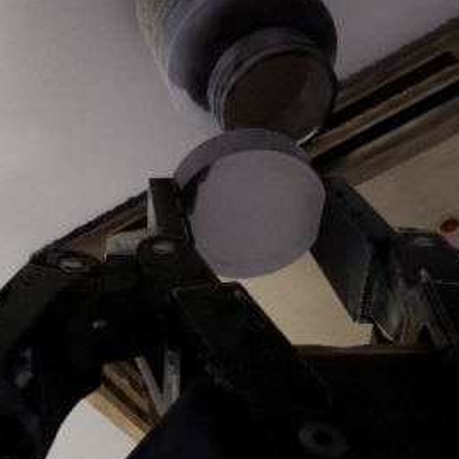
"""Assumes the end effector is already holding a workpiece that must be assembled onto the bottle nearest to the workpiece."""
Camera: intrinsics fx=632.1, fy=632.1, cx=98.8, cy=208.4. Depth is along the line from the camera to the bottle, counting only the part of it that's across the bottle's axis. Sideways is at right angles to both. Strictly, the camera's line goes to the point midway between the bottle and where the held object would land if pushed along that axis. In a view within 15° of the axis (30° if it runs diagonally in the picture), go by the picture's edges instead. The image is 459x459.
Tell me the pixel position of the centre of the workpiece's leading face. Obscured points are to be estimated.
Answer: (240, 195)
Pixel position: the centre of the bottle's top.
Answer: (280, 104)
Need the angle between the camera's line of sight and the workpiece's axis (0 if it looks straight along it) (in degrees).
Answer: 33°
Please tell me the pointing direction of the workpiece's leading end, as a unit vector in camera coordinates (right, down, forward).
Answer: [-0.01, -0.53, 0.85]
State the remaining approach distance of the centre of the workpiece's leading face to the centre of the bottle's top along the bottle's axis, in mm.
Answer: 28.5 mm
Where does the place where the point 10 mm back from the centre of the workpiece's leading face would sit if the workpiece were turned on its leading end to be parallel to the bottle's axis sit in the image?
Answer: (252, 219)
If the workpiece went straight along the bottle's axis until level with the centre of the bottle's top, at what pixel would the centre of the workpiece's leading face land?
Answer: (212, 139)
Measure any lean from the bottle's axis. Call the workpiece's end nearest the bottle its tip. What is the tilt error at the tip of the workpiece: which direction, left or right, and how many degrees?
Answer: Right, 2°
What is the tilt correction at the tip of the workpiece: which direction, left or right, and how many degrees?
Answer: Left, 2°
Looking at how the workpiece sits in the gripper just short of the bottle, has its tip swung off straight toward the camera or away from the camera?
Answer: Its tip has swung 9° away from the camera.
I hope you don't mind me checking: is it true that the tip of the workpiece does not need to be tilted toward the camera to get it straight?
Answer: No
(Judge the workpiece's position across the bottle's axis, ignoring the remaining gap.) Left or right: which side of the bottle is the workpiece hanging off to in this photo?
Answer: left
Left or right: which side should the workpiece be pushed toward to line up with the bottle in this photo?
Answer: right
